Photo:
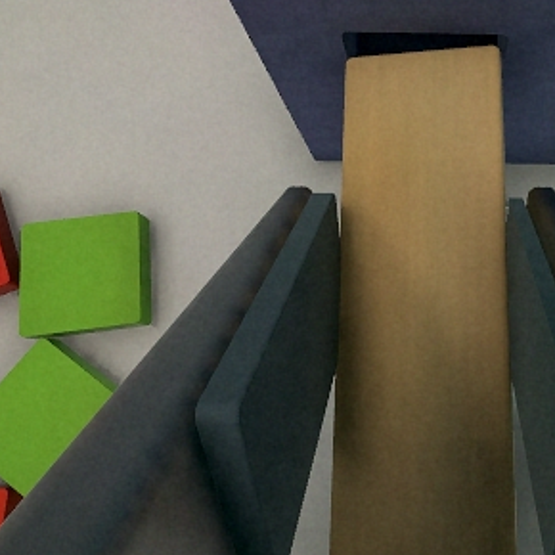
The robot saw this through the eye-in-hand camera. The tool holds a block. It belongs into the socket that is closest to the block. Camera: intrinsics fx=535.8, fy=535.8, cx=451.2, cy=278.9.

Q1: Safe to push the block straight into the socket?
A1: No. Turn the block 9° clockwise, as seen from its rear end. Then push it straight in.
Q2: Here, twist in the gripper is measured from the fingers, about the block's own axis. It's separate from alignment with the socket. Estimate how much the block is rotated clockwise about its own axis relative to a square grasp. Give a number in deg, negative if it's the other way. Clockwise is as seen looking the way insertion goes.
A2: -9
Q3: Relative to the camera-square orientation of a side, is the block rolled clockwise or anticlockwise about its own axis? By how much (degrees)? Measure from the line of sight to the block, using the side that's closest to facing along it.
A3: 9° anticlockwise
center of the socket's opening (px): (426, 64)
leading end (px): (428, 75)
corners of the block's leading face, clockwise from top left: (343, 54), (499, 41), (502, 93), (369, 104)
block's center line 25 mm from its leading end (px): (428, 216)
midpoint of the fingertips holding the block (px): (422, 259)
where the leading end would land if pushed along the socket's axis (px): (428, 66)
